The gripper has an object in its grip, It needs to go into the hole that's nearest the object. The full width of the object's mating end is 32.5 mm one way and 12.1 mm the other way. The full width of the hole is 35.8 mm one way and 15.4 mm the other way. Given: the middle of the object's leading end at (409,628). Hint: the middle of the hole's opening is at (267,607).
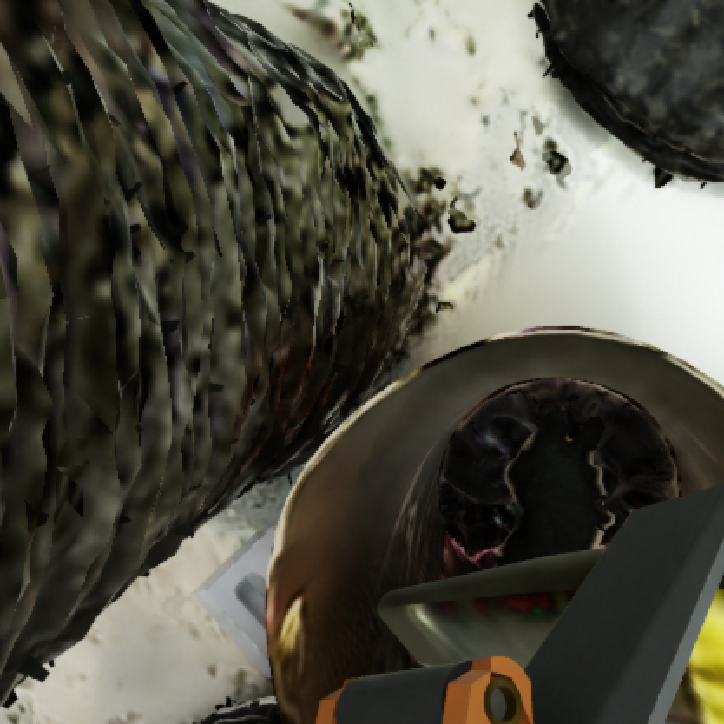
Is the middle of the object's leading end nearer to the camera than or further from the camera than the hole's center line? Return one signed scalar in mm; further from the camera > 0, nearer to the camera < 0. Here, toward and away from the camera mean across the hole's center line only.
7

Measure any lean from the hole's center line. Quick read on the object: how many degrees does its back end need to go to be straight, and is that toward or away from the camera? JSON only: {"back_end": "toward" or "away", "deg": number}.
{"back_end": "toward", "deg": 5}

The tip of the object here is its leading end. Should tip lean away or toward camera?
away

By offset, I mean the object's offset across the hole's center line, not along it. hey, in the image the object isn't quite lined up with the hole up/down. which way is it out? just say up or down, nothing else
down

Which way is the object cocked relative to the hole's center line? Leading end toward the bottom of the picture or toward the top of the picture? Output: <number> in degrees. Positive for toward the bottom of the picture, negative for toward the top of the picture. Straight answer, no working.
-2

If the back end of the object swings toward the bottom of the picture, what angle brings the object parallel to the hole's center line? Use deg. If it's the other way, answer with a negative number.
-2
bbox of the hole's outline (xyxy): [235, 572, 299, 642]
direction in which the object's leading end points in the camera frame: [-0.49, 0.17, 0.85]

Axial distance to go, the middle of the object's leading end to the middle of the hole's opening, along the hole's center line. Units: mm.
Hard to tell from this far: about 100 to 140 mm. A closer look would settle it.
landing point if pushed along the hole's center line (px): (281,630)
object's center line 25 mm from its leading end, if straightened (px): (446,627)
